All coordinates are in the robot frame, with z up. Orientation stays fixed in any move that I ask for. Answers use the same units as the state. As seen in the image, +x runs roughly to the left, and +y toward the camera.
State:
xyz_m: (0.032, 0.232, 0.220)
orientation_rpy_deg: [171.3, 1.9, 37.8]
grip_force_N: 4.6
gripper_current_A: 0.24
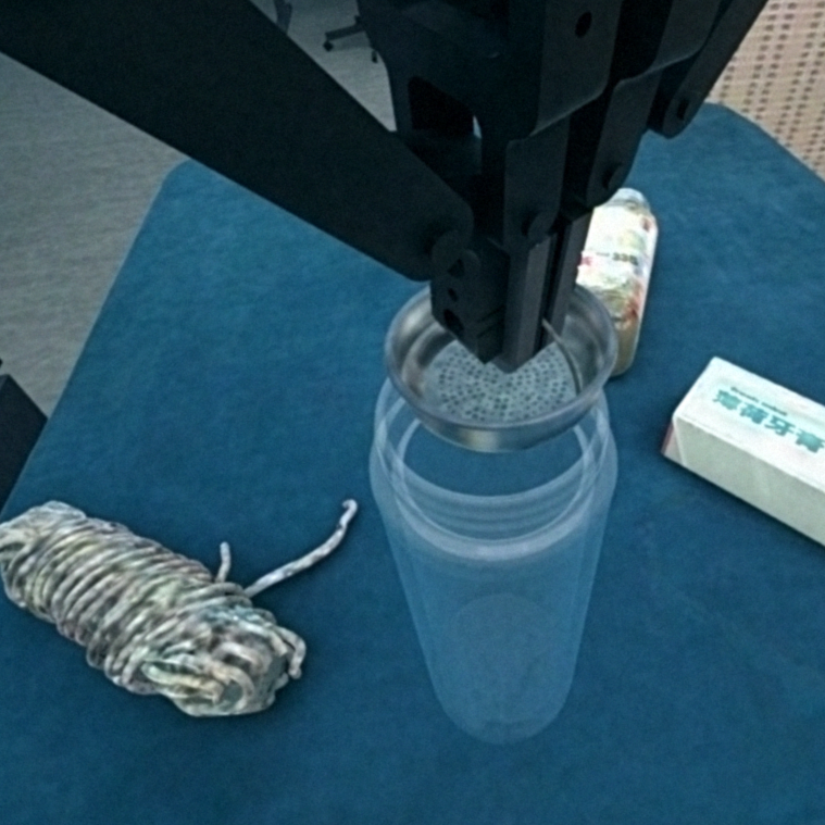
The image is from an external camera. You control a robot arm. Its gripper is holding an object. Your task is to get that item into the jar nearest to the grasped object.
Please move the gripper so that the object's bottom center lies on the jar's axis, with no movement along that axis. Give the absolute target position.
(0.035, 0.231, 0.220)
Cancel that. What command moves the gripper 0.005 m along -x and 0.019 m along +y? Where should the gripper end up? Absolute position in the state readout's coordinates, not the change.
(0.027, 0.251, 0.220)
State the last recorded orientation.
[171.3, 1.9, 37.8]
